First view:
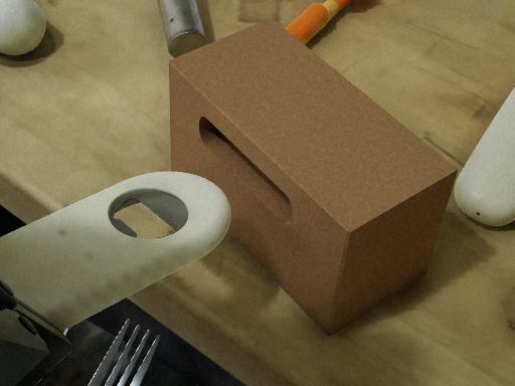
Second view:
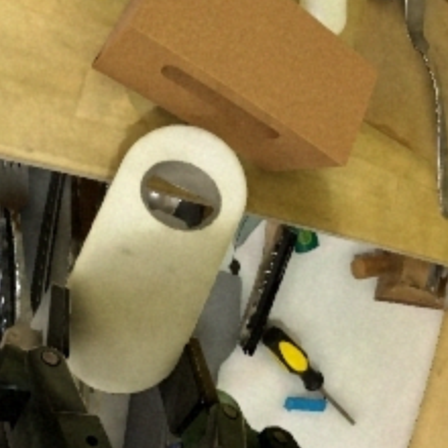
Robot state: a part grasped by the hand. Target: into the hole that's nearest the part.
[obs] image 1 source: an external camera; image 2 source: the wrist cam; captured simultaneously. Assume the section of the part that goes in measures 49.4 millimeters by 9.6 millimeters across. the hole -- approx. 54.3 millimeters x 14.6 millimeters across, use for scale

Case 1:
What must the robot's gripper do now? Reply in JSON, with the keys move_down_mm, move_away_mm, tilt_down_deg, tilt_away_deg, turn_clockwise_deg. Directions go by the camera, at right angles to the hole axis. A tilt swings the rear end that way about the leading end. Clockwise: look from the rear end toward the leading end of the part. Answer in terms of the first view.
{"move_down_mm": -2.2, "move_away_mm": -1.3, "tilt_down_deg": 0, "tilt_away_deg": 0, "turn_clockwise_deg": 14}
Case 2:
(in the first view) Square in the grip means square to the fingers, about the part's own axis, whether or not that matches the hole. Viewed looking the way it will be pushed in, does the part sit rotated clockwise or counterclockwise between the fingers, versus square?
counterclockwise
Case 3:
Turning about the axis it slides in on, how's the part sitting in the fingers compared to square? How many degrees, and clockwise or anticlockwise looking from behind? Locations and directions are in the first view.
13 degrees anticlockwise
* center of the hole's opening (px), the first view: x=243, y=169
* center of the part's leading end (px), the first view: x=217, y=189
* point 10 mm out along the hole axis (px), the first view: x=220, y=181
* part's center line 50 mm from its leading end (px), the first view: x=91, y=253
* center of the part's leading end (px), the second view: x=208, y=132
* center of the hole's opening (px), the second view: x=221, y=104
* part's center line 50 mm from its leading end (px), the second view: x=154, y=252
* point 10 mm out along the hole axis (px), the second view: x=211, y=126
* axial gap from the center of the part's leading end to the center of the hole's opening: 12.0 mm
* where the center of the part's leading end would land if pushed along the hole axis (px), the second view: x=220, y=106
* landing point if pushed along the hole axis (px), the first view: x=244, y=175
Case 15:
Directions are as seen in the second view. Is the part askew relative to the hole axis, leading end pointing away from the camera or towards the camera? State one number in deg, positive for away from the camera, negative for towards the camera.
0
